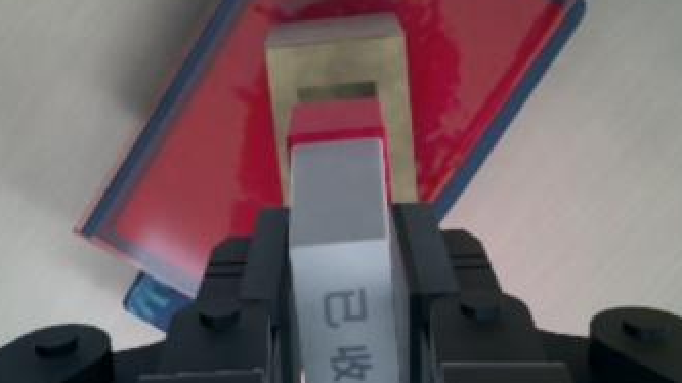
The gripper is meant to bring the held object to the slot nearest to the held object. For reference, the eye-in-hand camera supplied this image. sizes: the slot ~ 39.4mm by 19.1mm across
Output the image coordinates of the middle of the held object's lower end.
(343, 191)
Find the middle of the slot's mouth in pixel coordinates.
(342, 168)
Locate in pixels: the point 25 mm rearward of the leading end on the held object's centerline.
(345, 241)
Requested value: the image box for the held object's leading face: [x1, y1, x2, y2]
[290, 95, 394, 280]
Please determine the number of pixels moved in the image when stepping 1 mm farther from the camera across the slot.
4.2
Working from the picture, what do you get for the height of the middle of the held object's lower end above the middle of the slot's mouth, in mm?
28
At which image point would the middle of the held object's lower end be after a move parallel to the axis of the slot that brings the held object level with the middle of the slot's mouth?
(341, 151)
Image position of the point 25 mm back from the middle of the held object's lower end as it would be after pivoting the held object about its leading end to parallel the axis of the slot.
(346, 237)
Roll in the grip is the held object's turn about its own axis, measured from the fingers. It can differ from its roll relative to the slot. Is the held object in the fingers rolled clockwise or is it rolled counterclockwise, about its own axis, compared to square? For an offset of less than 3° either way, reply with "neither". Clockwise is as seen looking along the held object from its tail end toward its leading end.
counterclockwise
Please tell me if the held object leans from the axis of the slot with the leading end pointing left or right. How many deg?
0.3° right
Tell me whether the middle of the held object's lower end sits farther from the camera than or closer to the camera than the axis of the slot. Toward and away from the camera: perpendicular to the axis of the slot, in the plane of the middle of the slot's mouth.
closer
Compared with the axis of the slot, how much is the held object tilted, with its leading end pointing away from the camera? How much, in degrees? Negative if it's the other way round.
-1.8
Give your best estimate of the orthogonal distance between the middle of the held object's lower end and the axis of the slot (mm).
4
